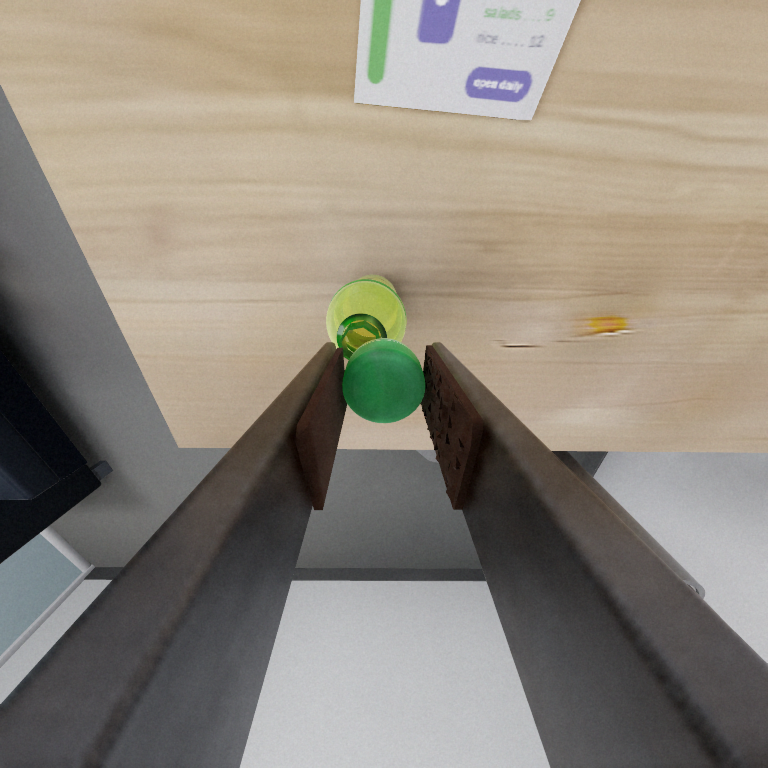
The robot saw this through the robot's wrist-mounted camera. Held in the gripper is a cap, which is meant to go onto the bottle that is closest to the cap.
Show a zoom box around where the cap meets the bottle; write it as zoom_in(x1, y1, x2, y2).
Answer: zoom_in(310, 290, 480, 460)
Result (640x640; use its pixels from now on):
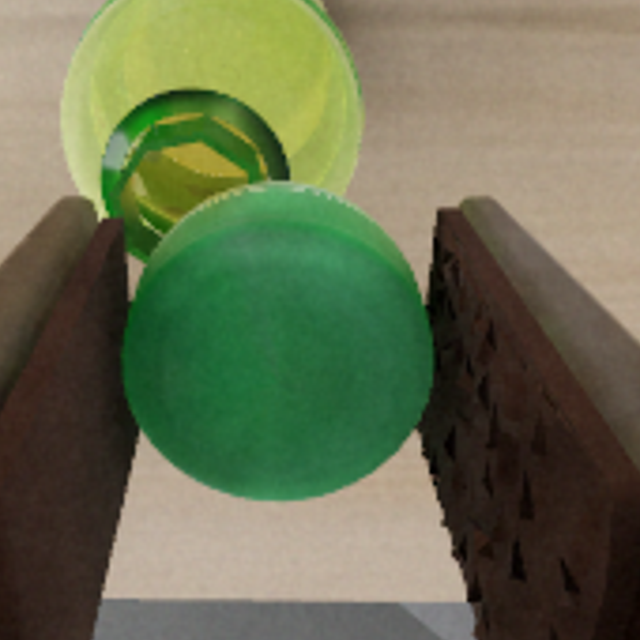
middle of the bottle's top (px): (188, 210)
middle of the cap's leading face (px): (277, 314)
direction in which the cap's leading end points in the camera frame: [-0.01, -0.44, 0.90]
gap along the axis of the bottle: 45.4 mm
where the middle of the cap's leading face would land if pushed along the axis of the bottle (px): (276, 192)
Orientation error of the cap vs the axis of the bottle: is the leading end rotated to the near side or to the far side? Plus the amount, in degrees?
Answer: 1° to the far side
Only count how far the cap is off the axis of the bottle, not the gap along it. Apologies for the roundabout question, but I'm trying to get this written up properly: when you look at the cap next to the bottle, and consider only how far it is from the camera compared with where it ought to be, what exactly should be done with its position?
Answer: Move it farther from the camera
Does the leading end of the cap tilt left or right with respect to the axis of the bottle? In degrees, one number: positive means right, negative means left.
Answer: 0
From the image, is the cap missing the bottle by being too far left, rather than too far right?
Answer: No
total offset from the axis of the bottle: 14.0 mm
